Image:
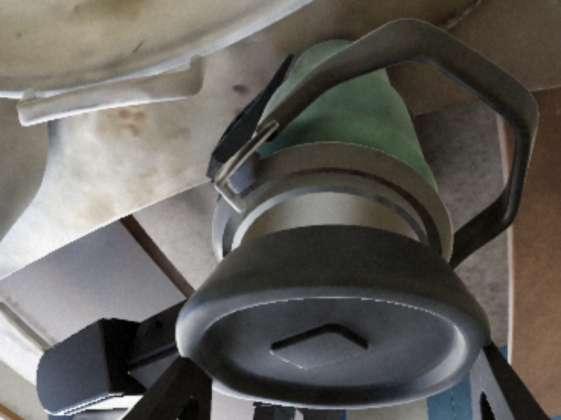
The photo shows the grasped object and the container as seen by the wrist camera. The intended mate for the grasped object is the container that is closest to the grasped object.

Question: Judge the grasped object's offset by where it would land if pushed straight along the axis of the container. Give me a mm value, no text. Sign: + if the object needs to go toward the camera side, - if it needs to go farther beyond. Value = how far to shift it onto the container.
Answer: -3.8
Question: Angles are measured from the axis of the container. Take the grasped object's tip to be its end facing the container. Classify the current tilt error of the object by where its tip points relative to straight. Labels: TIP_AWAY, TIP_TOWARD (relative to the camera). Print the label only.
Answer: TIP_TOWARD
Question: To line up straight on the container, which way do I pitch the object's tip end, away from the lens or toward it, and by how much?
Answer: Away from the lens, 8.6°
